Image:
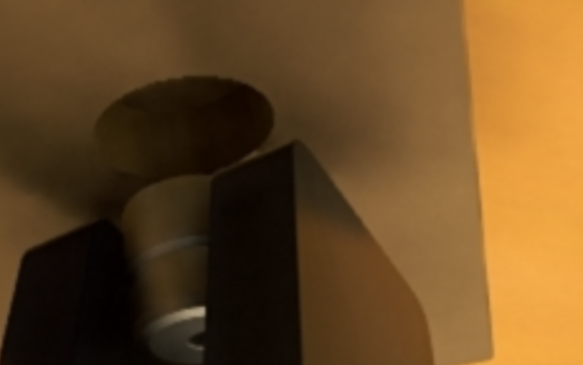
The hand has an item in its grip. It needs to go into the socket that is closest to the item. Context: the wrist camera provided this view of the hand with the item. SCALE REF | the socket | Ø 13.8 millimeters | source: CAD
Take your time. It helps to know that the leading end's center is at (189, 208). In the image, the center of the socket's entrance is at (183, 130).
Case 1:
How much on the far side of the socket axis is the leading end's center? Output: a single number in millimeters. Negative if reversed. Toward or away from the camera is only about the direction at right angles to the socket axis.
5.0

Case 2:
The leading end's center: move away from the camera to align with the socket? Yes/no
no

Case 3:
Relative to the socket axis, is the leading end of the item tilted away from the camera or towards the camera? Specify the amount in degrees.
1° away

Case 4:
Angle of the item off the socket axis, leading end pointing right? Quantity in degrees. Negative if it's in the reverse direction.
1
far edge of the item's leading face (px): (194, 240)
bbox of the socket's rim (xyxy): [92, 76, 274, 178]
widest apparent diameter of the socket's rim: 184 px
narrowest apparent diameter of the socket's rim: 99 px
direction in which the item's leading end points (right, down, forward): [-0.09, -0.80, 0.59]
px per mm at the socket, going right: 13.2
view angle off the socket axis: 57°
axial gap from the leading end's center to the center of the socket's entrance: 3.9 mm
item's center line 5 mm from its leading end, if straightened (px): (198, 266)
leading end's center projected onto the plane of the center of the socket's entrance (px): (183, 165)
